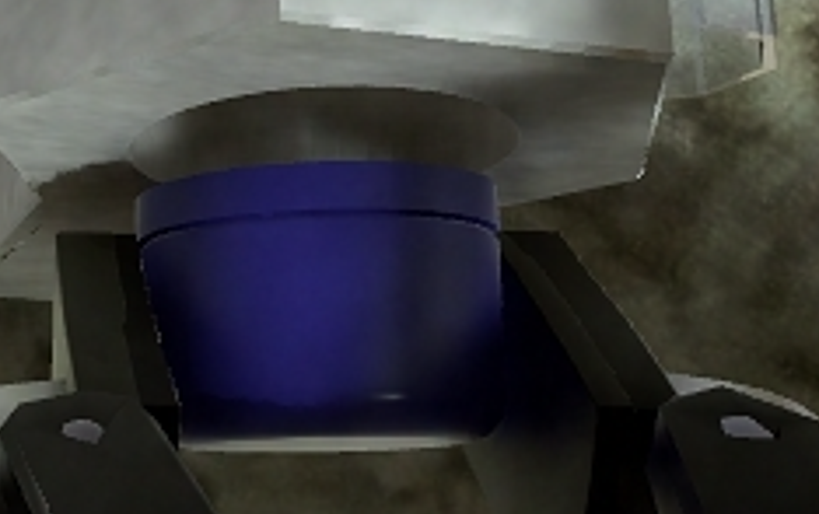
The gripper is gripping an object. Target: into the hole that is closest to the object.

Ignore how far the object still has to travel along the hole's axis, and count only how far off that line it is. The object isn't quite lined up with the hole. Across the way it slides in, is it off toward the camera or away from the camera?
away
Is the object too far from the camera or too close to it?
Too far from the camera, by 4 mm.
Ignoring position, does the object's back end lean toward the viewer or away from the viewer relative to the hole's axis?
Away
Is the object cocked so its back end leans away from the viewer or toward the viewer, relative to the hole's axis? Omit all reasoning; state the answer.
Away
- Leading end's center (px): (312, 197)
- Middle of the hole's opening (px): (320, 149)
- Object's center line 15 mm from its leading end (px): (320, 365)
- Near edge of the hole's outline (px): (318, 86)
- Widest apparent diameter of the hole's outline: 390 px
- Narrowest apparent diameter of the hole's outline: 115 px
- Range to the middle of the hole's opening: 16.3 cm
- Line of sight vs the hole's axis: 72.7 deg
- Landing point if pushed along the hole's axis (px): (311, 164)
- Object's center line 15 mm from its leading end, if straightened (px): (320, 363)
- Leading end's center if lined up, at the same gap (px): (322, 183)
